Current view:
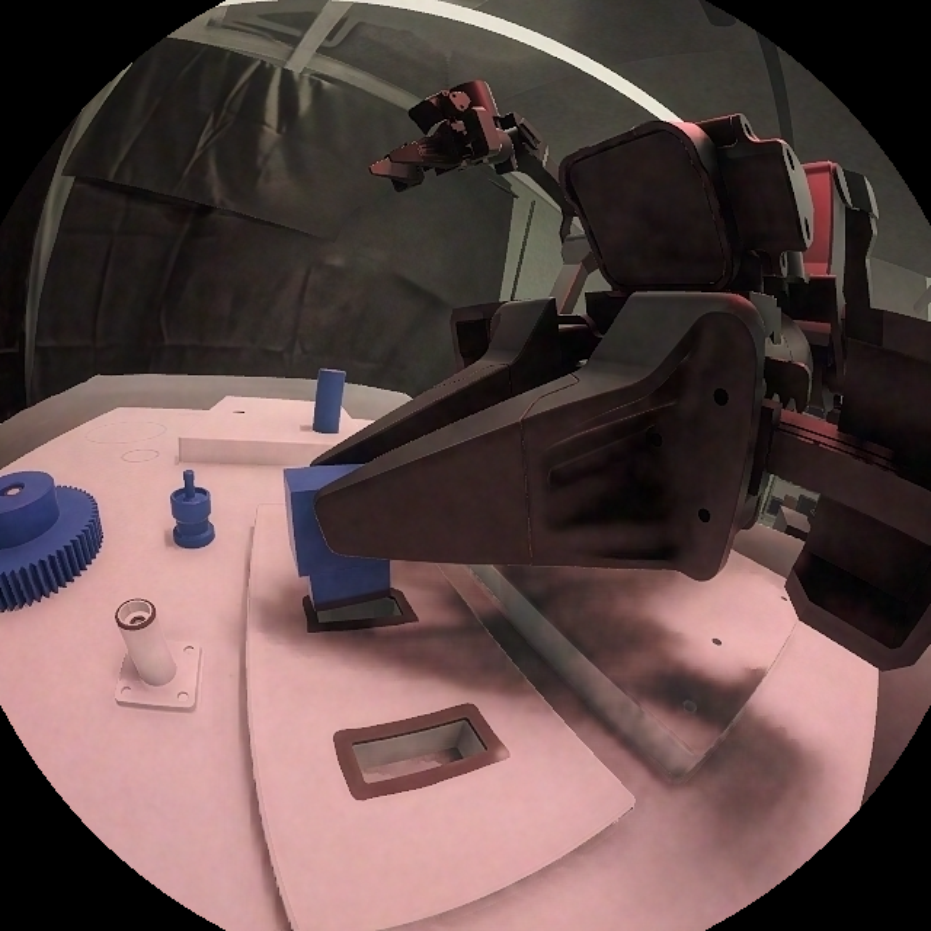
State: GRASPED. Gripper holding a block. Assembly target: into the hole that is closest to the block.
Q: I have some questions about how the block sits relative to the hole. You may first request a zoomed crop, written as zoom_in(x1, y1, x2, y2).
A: zoom_in(200, 420, 450, 670)
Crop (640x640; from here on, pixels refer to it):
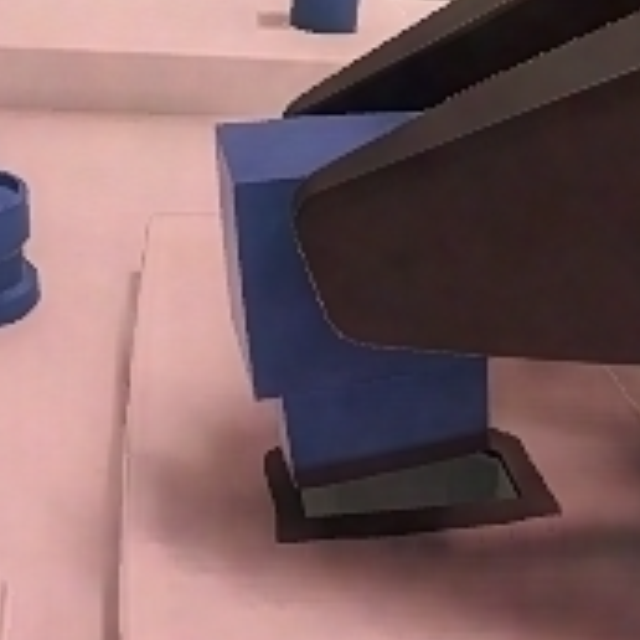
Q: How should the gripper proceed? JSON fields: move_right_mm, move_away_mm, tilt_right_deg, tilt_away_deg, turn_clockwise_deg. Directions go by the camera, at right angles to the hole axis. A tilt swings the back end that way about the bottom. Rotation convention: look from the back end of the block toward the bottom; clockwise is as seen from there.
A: {"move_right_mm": 2.0, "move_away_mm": 0.4, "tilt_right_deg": 5, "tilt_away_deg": 0, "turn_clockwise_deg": 0}
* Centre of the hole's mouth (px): (403, 470)
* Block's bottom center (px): (381, 442)
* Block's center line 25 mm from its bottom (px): (366, 161)
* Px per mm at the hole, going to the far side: 7.2
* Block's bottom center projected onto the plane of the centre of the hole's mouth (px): (380, 472)
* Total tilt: 5°
